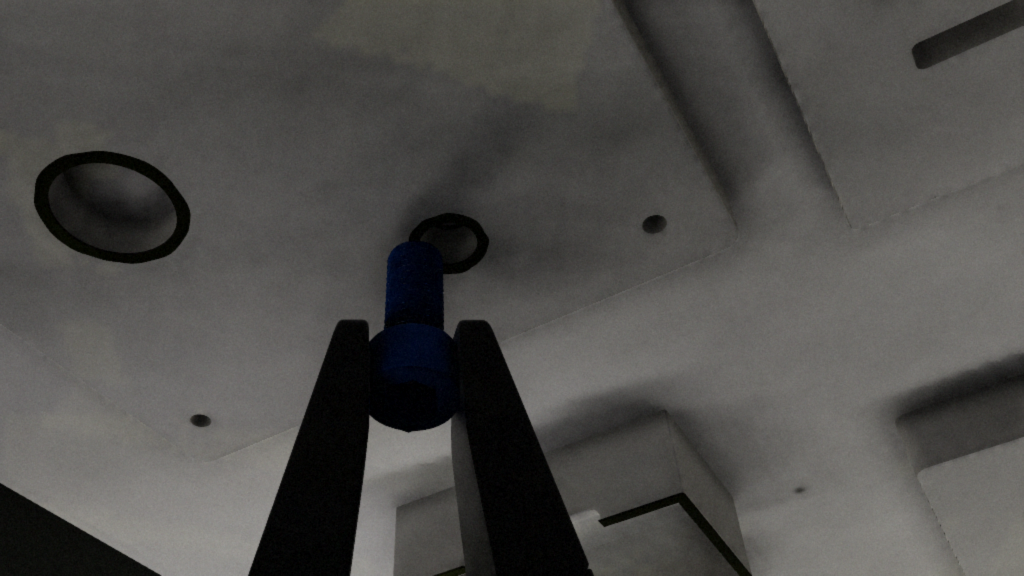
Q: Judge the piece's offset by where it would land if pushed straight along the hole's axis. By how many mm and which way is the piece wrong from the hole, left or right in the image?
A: 5.0 mm left

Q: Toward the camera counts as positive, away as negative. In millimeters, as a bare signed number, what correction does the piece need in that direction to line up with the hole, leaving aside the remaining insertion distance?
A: -1.1

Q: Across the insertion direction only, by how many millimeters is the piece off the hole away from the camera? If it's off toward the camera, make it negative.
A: -1.1 mm

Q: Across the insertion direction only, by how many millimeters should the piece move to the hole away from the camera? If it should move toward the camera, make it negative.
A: +1.1 mm

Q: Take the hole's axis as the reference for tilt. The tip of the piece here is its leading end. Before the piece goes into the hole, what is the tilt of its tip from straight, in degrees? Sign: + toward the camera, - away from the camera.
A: -4°

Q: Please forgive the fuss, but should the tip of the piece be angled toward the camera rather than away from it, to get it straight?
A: Yes

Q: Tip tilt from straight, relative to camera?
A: 4° away from the camera.
